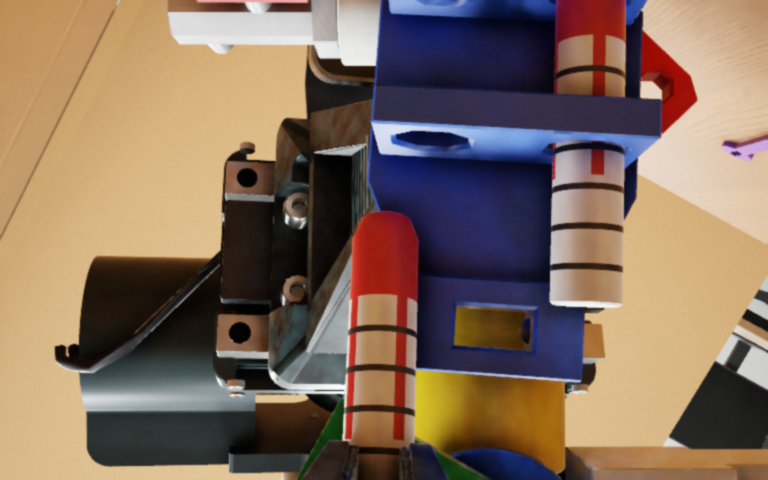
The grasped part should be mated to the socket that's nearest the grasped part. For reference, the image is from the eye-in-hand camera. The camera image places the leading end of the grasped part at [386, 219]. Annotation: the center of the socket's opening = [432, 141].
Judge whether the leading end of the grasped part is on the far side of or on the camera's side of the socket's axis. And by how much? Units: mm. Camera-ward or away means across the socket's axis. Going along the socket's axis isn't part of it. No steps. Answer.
far side, 6.0 mm

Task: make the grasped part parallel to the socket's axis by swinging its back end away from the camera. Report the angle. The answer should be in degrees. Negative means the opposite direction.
13.4

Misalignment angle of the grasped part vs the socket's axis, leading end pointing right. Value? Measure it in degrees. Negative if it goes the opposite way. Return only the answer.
-1.5

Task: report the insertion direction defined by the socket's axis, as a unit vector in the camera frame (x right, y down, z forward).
[0.06, -0.99, 0.11]

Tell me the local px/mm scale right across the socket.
7.6

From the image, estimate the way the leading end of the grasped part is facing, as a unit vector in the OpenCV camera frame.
[0.03, -0.94, 0.34]

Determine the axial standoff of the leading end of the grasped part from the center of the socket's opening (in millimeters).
9.8 mm

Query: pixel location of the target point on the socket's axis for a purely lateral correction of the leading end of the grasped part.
[428, 215]

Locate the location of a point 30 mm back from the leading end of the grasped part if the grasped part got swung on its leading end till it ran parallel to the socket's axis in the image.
[373, 441]

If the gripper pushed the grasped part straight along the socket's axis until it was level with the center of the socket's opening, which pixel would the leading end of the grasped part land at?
[390, 149]
